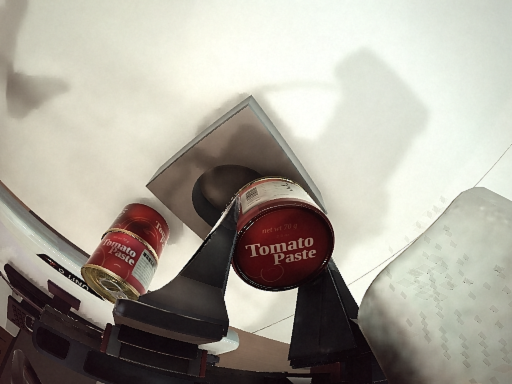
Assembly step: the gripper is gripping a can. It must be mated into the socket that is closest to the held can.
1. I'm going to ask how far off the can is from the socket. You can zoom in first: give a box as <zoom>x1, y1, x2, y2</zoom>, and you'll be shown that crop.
<zoom>150, 90, 380, 320</zoom>
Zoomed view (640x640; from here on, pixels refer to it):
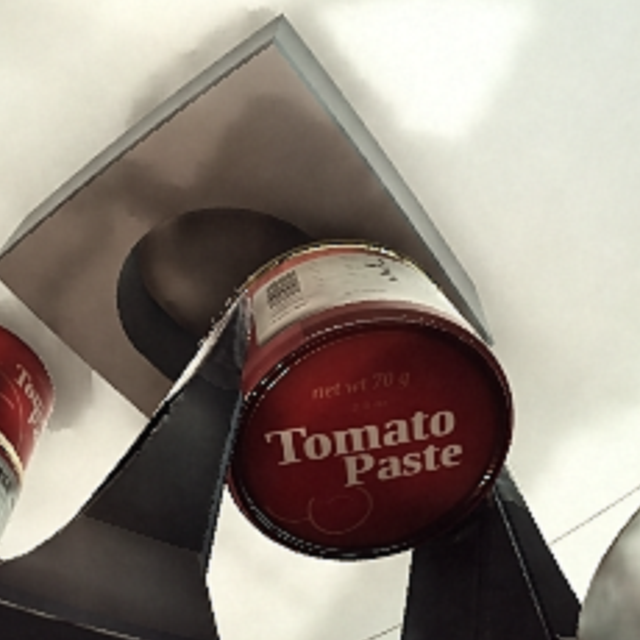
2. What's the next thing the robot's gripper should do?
Tilt the can's rear end 7 degrees left and 15 degrees to the far side, pivoting on its leading end. Move the can 25 mm left and 2 mm to the near side. Then push it straight in.
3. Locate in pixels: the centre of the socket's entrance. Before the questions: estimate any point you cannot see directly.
[231, 314]
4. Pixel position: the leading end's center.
[337, 356]
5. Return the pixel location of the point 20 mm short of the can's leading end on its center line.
[354, 400]
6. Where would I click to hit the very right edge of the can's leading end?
[451, 358]
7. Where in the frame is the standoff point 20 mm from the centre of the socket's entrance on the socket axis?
[220, 370]
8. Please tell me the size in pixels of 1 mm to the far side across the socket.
3.5
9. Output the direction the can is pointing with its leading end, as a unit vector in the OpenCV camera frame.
[-0.11, -0.33, 0.94]
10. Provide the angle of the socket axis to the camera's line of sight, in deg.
37
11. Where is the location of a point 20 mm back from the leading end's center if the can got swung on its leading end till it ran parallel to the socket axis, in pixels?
[338, 420]
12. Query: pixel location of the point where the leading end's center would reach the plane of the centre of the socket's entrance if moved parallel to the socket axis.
[336, 329]
